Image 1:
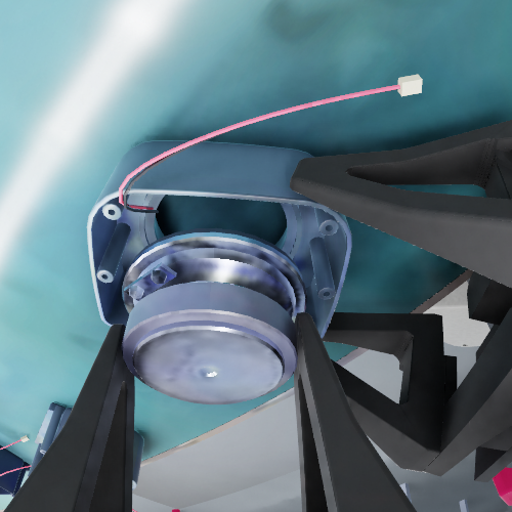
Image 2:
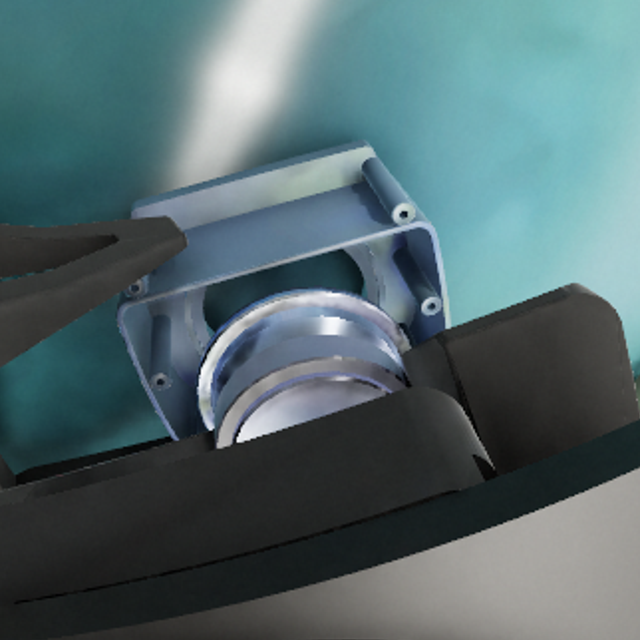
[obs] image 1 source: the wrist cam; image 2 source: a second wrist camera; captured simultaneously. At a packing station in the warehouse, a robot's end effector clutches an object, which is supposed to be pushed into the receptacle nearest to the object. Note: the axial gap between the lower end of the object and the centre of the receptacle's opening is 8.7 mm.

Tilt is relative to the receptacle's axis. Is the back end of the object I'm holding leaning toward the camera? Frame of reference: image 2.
Yes.
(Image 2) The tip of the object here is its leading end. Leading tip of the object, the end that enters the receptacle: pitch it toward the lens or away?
Toward the lens
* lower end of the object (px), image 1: (214, 295)
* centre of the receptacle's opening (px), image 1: (216, 275)
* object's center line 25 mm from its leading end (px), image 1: (208, 368)
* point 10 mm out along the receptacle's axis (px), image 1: (214, 299)
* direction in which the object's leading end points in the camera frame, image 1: [0.11, -0.56, 0.82]
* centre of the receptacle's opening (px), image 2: (300, 360)
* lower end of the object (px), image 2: (305, 382)
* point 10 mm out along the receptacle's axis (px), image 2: (306, 385)
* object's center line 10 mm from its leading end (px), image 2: (312, 407)
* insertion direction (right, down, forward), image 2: [-0.23, -0.46, 0.86]
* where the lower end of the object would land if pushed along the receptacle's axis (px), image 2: (300, 360)
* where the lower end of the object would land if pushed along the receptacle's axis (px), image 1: (216, 275)
